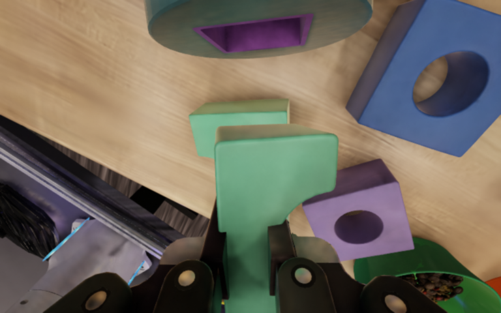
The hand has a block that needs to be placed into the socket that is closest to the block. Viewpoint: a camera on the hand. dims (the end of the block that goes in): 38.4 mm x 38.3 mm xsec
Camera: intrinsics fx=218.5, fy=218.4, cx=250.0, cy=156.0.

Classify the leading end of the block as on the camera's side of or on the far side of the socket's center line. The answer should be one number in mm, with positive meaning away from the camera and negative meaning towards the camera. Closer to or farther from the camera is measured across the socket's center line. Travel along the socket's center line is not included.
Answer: -26
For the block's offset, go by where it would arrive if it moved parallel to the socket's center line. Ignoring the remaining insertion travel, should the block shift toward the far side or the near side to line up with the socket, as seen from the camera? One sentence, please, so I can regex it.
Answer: It should shift toward the far side.
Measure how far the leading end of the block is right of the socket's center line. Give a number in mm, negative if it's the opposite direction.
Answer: 2
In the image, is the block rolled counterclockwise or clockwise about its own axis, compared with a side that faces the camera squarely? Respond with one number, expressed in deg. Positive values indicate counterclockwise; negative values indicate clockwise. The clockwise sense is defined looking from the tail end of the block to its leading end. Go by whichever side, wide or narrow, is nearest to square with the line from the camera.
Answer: -11
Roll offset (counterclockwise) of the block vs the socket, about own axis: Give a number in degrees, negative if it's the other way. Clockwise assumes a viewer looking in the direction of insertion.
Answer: -17
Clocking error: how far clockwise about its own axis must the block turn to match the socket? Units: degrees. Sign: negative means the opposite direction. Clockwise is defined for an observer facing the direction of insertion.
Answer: -17
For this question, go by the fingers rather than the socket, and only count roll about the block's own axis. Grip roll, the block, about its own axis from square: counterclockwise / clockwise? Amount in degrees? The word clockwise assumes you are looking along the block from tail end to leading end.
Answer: clockwise, 9°
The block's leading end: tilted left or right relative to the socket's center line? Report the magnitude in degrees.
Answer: right, 1°
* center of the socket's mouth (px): (257, 38)
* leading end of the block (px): (265, 127)
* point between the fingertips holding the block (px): (249, 199)
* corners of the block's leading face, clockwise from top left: (215, 125), (296, 122), (339, 131), (212, 137)
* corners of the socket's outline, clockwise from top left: (199, 29), (306, 16), (300, 44), (226, 52)
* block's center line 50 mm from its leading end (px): (267, 245)
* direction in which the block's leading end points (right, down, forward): [-0.03, -0.97, -0.23]
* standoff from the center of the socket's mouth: 37 mm
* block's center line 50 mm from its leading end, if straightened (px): (269, 245)
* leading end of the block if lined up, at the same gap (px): (261, 122)
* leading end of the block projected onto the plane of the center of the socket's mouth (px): (260, 15)
